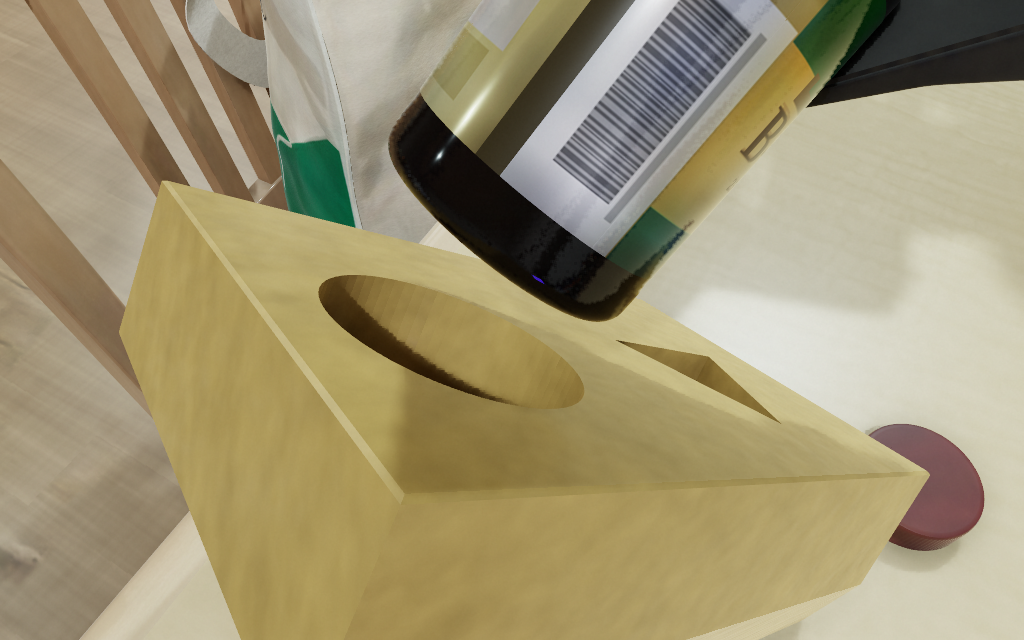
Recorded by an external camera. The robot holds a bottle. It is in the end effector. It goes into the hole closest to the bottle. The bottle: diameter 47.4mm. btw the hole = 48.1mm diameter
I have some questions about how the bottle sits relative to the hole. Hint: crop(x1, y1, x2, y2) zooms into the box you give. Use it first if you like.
crop(120, 0, 710, 590)
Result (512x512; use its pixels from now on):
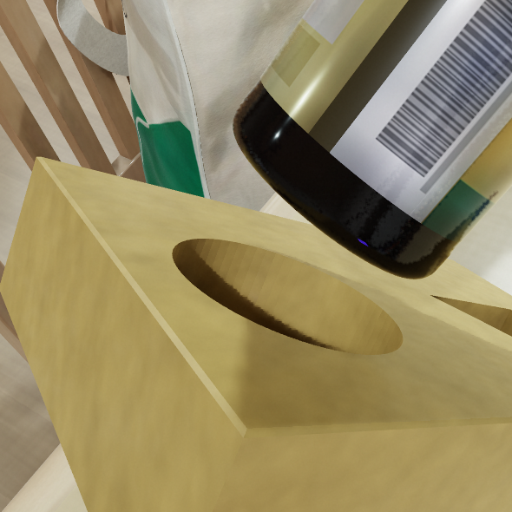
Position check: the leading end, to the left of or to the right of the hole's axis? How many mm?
0.1 mm right
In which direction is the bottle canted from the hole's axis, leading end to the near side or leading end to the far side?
Far side
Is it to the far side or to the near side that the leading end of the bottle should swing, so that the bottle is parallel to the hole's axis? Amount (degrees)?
4° to the near side
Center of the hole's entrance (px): [291, 290]
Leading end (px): [328, 203]
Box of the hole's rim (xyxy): [172, 238, 403, 354]
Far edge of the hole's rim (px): [303, 263]
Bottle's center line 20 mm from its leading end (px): [396, 119]
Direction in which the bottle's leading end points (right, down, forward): [-0.62, 0.73, 0.29]
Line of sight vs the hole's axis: 73°
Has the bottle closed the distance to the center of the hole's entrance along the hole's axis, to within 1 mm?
No
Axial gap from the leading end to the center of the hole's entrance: 18.8 mm
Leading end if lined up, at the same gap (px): [328, 203]
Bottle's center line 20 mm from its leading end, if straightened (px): [370, 103]
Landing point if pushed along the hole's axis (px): [292, 290]
